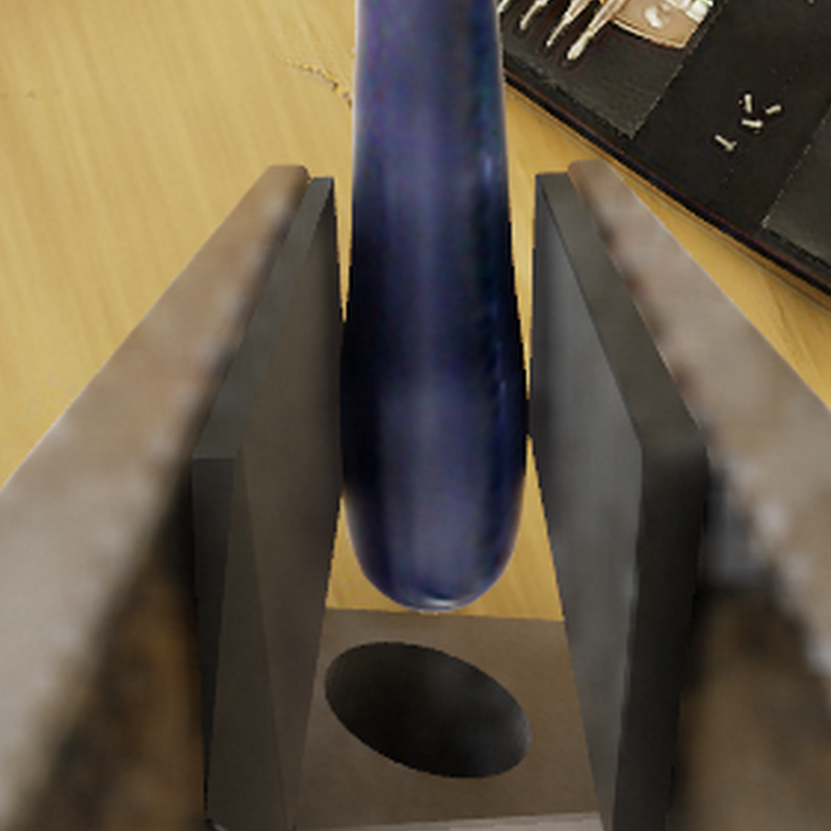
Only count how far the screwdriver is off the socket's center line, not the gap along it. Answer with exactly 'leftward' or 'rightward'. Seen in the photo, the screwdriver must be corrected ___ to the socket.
rightward
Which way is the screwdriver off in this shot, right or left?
It's off to the left.
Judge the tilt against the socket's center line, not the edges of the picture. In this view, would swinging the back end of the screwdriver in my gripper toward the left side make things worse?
Yes
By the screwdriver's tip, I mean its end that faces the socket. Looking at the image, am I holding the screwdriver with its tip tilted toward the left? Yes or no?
No
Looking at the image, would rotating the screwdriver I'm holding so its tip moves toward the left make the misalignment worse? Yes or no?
No
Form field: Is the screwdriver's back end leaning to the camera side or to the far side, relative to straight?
The back end leans 6° to the camera side.
